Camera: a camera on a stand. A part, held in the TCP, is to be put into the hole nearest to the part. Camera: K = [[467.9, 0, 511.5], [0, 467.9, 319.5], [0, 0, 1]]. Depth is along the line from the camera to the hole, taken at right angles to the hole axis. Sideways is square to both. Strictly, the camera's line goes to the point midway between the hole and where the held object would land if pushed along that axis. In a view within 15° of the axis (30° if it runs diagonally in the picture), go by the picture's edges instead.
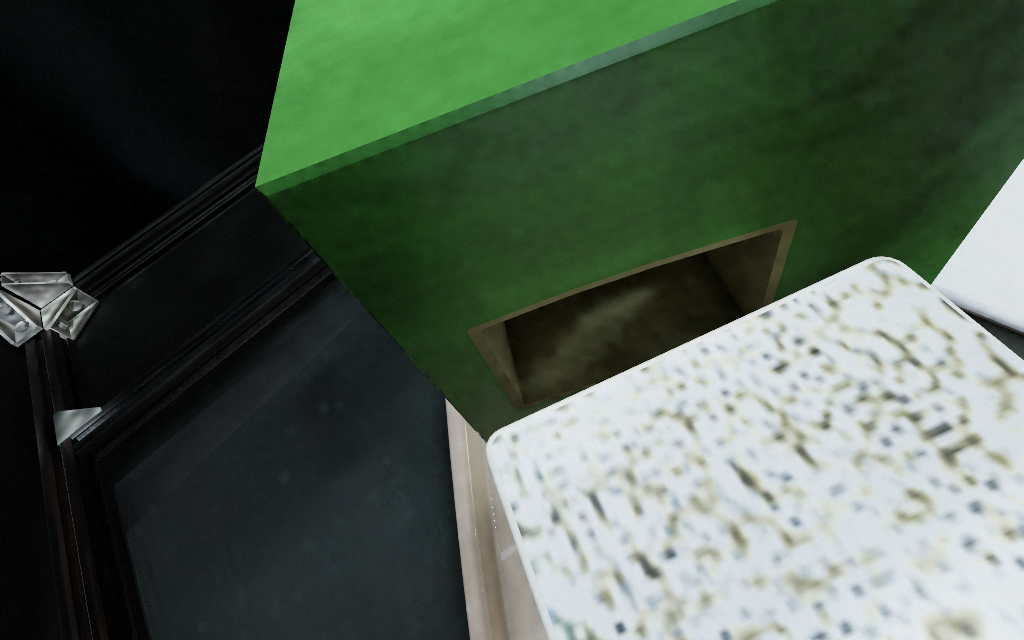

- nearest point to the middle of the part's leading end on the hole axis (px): [679, 433]
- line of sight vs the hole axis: 59 degrees
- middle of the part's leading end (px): [677, 395]
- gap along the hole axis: 15.5 mm
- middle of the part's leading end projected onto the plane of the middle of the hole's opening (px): [623, 281]

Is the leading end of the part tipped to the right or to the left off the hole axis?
left

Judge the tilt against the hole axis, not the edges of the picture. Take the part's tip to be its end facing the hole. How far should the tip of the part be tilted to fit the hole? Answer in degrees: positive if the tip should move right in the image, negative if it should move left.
+8°
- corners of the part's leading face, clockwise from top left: [477, 435], [888, 246], [812, 367], [533, 496]
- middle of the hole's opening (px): [632, 329]
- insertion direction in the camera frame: [-0.20, -0.77, 0.60]
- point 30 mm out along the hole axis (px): [741, 570]

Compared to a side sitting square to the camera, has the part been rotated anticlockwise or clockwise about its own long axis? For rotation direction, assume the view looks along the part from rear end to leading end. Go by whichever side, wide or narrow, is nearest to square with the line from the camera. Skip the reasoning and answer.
clockwise
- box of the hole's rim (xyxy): [477, 222, 785, 405]
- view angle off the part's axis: 71 degrees

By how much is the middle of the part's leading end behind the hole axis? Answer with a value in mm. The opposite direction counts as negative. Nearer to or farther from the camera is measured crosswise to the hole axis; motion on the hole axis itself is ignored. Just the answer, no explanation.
-11.0

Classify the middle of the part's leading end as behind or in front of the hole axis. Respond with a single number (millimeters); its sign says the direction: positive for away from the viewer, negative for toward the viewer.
-11.0

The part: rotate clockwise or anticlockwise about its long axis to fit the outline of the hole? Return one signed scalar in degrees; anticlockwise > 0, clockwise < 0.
1

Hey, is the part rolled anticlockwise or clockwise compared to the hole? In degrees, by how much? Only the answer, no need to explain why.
1 degree clockwise
